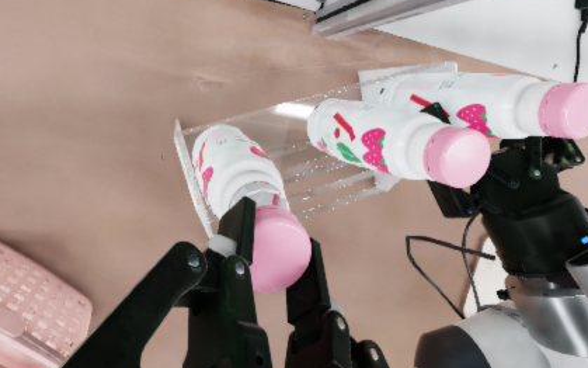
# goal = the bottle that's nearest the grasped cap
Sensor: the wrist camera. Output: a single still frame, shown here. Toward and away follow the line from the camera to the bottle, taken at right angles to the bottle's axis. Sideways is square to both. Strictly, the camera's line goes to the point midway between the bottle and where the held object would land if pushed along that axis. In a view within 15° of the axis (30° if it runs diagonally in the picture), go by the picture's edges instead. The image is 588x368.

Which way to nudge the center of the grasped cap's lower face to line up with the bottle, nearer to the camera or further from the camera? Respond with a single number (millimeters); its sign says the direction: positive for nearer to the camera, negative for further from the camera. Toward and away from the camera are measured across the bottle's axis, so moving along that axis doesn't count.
3.4

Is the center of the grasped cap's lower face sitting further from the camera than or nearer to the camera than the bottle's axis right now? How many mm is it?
Further, 3.4 mm

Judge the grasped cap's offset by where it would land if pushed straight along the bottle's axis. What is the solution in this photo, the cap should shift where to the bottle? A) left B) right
B
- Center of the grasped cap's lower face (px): [265, 241]
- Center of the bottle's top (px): [262, 217]
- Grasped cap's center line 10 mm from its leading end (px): [270, 251]
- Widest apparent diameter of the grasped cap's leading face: 78 px
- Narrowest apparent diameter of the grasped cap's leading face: 67 px
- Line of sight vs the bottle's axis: 27°
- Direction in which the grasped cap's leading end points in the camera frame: [-0.23, -0.22, 0.95]
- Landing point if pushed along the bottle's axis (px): [257, 226]
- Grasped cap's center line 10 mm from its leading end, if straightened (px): [270, 250]
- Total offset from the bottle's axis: 6.2 mm
